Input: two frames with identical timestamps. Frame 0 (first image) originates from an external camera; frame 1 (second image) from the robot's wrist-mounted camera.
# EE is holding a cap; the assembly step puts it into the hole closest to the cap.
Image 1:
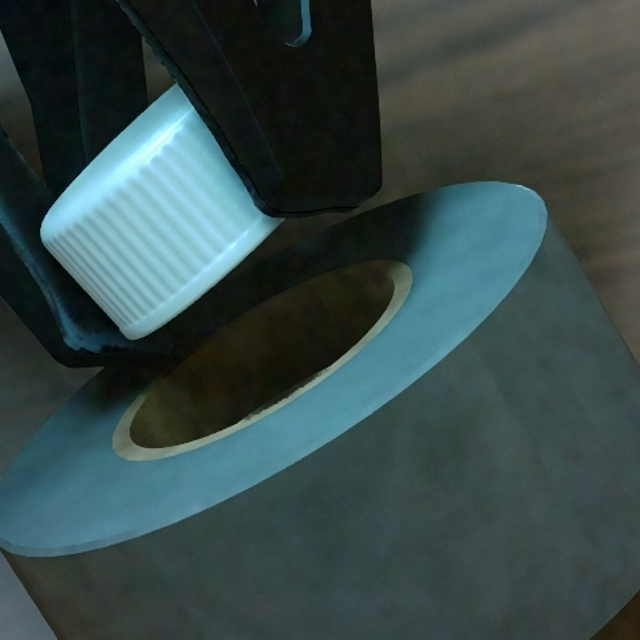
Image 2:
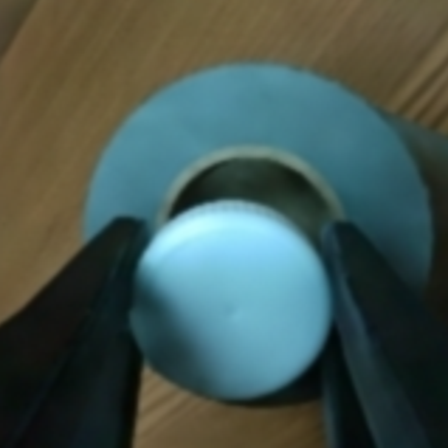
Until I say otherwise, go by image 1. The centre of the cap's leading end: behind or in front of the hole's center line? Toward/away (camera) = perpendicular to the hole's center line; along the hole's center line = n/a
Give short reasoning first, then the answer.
Image 1: leading end at (236,239), hole at (261,358)
Image 2: leading end at (231,289), hole at (248,242)
Let g be the gap along the axis, d the offset away from image 1's camera, and s the offset to the right in image 1
s ≈ 4.2 mm
In image 1 it looks 11.8 mm out along the axis: 0.96 g + 0.29 d = 11.8
In image 2 it looks 5.2 mm across the axis (down is positive): 1.0 d = 5.2
Solving: g = 10.7 mm, d = 5.2 mm
Final answer: behind
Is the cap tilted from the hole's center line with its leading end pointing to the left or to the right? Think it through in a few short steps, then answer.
Leading end at (236,239)
10 mm back along its center line: (170,169)
If it were straight, that would be at (187,159)
The difference has a component of 19.6 px to the left
At about 9.68 px/mm, that's 19.6 / 9.68 = 2.0 mm
Its rear end leans asin(2.0 / 10) = 12° that way, so its leading end points to the right
Final answer: right
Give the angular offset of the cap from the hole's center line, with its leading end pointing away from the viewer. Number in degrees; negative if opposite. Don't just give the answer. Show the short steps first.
If it were straight, the cap would be seen about 75° from end-on
It's seen about 82° from end-on
Its rear end leans 82 - 75 = 7° away from the viewer, so its leading end points toward the viewer
Final answer: -7
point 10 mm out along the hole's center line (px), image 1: (212,278)
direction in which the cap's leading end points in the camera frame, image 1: [0.68, 0.72, 0.13]
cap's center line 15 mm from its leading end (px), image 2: (230,310)
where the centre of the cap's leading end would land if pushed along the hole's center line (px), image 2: (245,277)
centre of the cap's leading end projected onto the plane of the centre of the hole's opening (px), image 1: (288,324)
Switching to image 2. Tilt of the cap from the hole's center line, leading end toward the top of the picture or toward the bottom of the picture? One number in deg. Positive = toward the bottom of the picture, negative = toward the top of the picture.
+1
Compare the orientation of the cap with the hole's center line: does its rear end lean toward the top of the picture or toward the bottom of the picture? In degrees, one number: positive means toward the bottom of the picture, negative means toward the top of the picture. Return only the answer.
-1
